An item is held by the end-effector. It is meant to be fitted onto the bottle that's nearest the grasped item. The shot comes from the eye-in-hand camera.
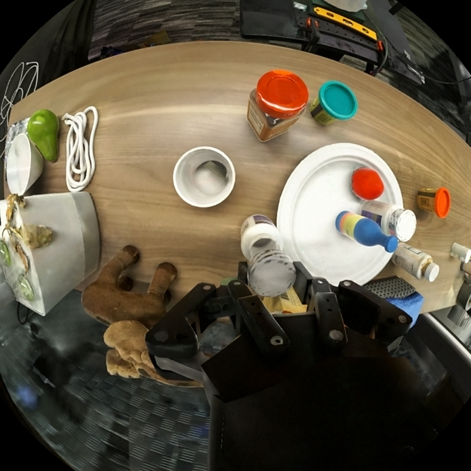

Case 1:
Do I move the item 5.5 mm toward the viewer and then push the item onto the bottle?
Not yet. Swing the item's rear end 2° to the right and 6° toward the viewer, pivoting on its leading end. Then make that move, and guide it straight on.
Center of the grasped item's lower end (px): (269, 267)
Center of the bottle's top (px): (264, 252)
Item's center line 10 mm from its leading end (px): (271, 274)
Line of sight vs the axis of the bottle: 22°

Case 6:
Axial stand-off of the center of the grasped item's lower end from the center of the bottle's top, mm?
Hard to tell at this size: about 9 to 29 mm. A closer look would settle it.
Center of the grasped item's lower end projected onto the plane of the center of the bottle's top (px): (266, 257)
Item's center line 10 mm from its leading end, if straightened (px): (271, 272)
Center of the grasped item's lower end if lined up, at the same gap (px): (268, 262)
